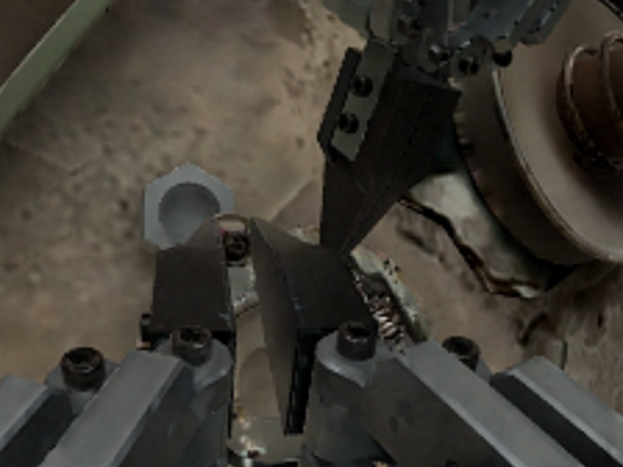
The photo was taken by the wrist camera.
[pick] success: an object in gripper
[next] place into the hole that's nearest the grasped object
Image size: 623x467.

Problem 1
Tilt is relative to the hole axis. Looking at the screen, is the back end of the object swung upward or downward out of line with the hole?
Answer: downward
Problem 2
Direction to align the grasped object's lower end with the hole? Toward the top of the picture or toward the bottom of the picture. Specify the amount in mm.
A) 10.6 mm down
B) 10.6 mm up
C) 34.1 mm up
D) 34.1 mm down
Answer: B
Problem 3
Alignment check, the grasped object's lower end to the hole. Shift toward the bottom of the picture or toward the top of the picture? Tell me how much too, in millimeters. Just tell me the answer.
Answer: 10.6 mm up
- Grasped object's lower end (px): (228, 239)
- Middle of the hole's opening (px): (189, 212)
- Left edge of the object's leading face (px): (199, 238)
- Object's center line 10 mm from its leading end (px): (234, 251)
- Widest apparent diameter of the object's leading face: 57 px
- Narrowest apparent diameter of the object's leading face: 54 px
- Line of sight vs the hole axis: 13 degrees
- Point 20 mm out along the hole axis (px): (200, 199)
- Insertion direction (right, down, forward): [-0.11, 0.06, 0.99]
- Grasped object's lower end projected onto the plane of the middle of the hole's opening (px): (212, 248)
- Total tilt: 24 degrees
